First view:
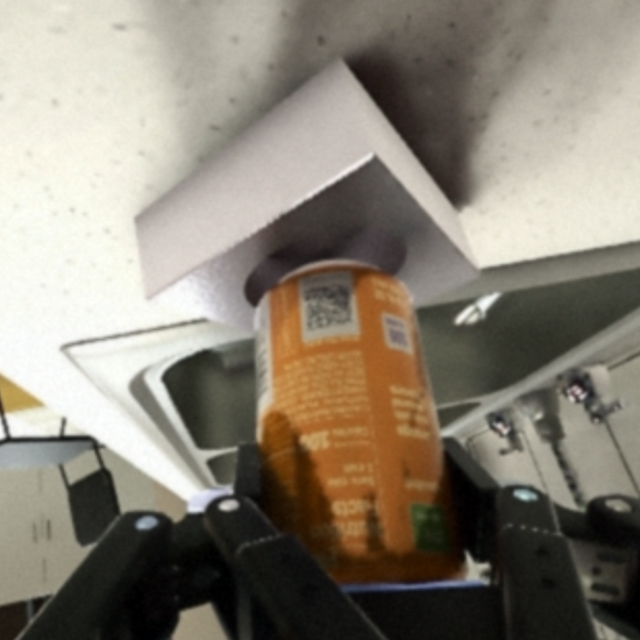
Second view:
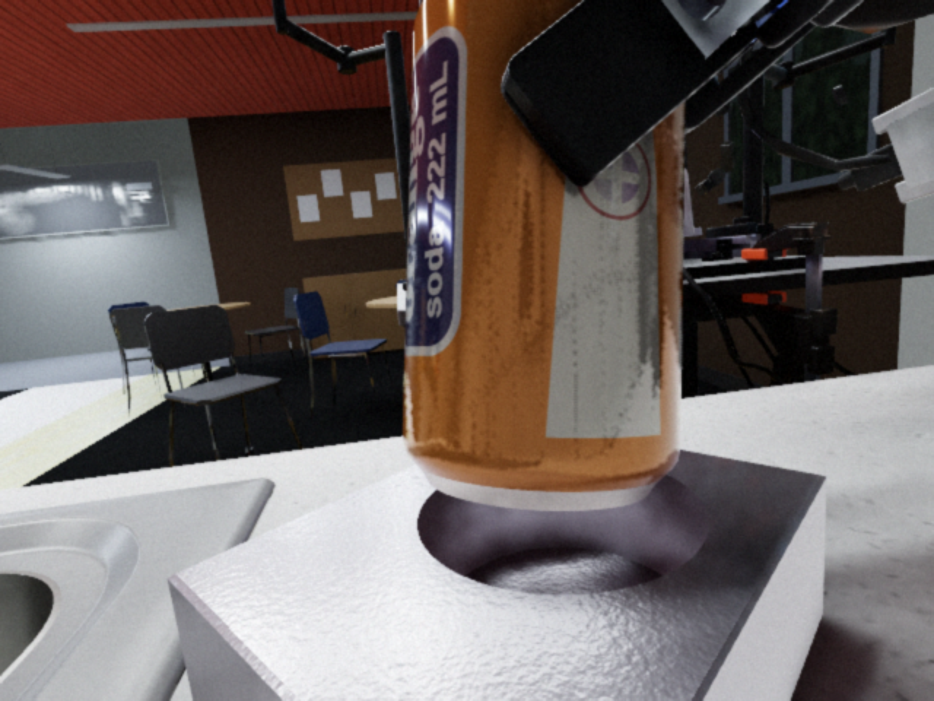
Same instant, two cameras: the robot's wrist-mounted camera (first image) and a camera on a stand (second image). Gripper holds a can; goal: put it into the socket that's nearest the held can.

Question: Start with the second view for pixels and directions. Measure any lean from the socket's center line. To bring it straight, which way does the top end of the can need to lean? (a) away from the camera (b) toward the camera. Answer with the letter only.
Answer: b

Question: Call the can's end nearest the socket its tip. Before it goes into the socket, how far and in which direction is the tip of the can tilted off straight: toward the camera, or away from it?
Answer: 11.9° toward the camera

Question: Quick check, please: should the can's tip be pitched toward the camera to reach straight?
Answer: No

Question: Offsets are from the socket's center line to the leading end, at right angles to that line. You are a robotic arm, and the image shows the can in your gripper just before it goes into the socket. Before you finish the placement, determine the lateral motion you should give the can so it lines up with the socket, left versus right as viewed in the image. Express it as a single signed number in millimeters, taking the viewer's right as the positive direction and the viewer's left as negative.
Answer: +3.9 mm

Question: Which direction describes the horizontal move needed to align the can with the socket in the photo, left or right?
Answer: Right

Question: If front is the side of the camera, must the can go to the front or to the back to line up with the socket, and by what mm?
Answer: To the back, 2.2 mm.

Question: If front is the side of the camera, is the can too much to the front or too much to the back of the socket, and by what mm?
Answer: Too much to the front, 2.2 mm.

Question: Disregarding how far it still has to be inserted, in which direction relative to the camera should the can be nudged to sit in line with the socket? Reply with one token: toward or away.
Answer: away

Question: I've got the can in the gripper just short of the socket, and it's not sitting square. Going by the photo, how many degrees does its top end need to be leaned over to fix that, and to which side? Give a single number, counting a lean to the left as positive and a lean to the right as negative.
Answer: 4.9°

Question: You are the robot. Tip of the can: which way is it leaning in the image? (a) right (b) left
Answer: b
